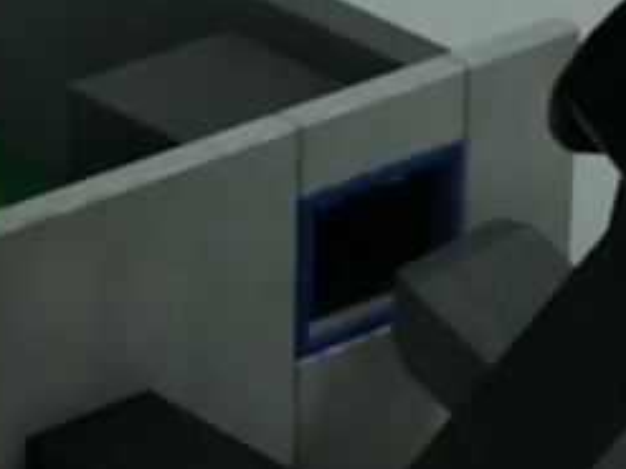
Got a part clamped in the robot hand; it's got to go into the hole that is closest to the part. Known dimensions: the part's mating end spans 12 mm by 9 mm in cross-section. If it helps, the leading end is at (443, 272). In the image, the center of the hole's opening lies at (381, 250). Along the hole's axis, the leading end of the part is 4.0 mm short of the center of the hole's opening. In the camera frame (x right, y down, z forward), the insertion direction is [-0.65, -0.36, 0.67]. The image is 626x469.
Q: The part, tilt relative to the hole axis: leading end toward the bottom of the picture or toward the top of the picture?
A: Up
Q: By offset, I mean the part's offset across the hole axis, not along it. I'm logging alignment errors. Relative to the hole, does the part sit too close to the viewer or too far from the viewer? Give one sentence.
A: It sits too far from the viewer.
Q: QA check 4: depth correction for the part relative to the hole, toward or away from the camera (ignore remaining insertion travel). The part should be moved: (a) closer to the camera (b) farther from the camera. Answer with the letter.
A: a
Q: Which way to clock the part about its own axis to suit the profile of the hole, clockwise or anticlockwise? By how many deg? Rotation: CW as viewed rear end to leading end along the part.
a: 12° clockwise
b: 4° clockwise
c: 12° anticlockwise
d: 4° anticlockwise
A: a
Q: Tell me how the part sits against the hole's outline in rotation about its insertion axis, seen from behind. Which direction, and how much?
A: Counterclockwise, 12 degrees
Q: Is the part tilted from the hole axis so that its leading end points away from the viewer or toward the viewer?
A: Toward
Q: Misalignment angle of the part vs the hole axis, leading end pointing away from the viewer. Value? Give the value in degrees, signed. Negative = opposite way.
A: -9
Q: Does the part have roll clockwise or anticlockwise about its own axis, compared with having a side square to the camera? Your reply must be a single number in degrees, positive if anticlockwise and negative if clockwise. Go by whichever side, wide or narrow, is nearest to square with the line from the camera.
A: -32
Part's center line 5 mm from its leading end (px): (484, 312)
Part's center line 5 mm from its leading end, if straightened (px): (488, 295)
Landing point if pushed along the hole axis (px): (407, 254)
